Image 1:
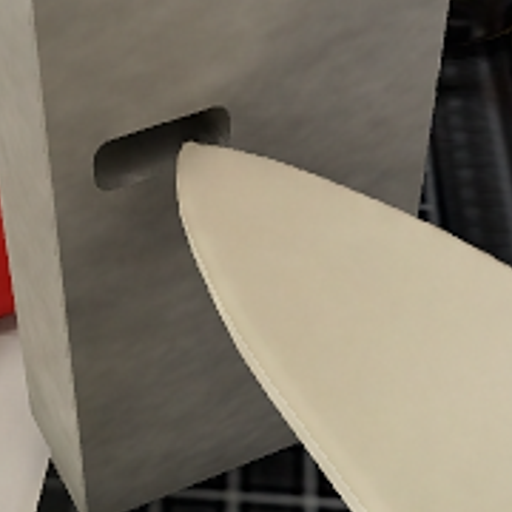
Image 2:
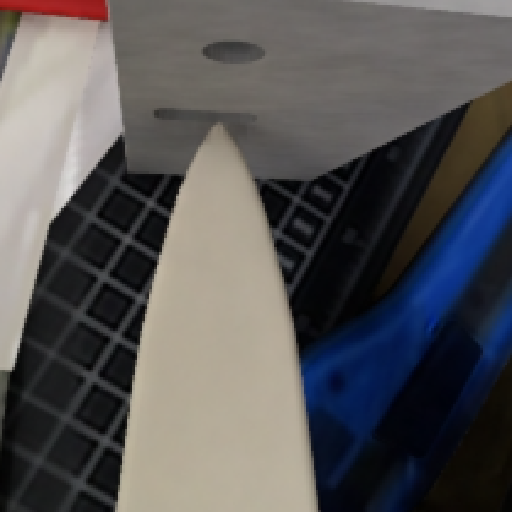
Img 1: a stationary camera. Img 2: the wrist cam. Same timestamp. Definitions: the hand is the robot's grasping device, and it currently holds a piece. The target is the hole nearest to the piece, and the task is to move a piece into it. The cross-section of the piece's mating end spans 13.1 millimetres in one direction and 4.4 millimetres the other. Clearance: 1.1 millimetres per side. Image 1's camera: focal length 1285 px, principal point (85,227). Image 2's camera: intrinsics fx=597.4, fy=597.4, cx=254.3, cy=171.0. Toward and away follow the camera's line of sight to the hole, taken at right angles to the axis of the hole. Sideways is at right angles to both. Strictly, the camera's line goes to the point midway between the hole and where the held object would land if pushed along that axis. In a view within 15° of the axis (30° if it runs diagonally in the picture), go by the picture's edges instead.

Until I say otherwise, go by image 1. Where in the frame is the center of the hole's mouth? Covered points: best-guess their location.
(162,148)
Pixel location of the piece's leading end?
(186,156)
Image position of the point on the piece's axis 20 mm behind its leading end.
(281,239)
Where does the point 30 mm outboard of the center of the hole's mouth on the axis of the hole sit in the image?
(316,346)
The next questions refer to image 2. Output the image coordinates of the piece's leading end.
(219,124)
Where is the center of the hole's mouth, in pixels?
(205,116)
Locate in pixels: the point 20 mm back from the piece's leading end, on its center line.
(218,254)
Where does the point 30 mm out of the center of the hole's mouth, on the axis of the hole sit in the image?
(199,324)
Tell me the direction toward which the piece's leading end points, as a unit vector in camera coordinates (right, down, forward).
[-0.02, -0.92, 0.38]
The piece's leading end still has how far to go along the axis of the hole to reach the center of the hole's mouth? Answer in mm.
0.8 mm
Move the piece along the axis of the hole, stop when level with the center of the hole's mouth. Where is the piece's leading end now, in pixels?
(219,119)
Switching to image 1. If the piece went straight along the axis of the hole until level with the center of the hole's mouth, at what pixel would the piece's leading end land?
(182,151)
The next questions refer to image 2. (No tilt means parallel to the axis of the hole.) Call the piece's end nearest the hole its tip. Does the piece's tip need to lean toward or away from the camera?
It needs to lean toward the camera.
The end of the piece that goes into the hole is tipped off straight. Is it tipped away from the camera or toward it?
away
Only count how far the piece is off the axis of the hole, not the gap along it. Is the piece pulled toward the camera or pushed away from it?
pushed
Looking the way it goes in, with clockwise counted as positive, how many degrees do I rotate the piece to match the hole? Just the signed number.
+8
